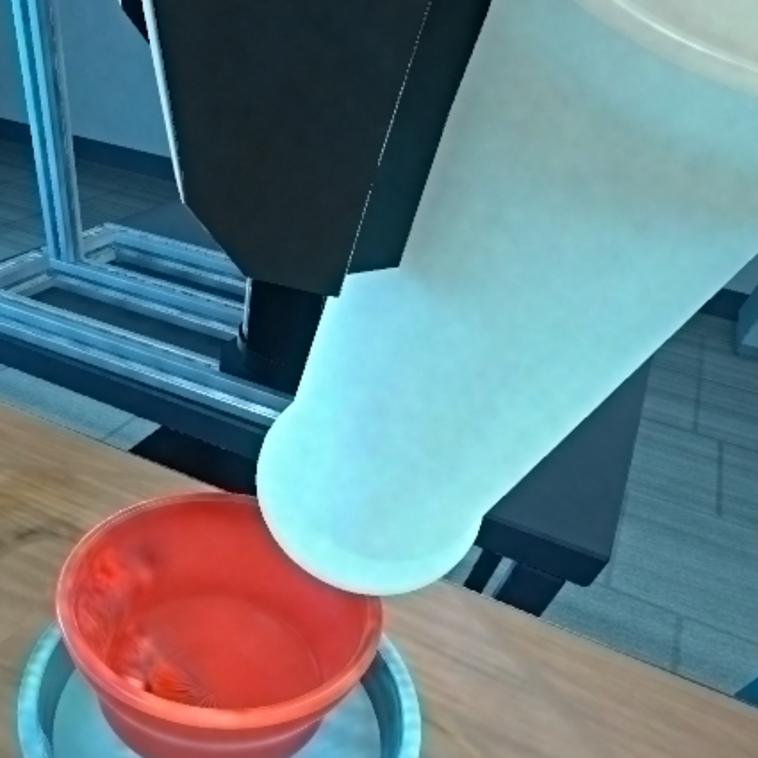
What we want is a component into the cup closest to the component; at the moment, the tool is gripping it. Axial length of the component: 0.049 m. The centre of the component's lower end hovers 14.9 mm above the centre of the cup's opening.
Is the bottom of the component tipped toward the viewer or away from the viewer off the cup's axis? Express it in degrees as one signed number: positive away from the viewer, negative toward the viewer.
23

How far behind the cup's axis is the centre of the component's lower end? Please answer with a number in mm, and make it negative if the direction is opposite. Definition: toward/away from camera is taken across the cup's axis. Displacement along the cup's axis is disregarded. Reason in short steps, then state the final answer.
Bottom at [367, 491], cup at [222, 585]
Gap along the axis ≈ 14.9 mm
Pushed straight in, it lands at [339, 577]
Its miss has a component of 29.9 px away from the viewer
Scale that way ≈ 4.57 px/mm
Offset = 29.9 / 4.57 = 6.5 mm
So: 6.5

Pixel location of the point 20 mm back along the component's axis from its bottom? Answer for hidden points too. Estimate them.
[442, 371]

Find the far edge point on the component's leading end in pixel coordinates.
[388, 399]

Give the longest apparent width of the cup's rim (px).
299 px

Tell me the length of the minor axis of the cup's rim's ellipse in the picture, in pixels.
207 px

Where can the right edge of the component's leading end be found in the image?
[474, 518]

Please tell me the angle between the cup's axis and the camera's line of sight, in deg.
47 degrees

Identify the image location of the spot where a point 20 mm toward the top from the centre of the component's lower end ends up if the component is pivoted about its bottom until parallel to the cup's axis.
[422, 316]
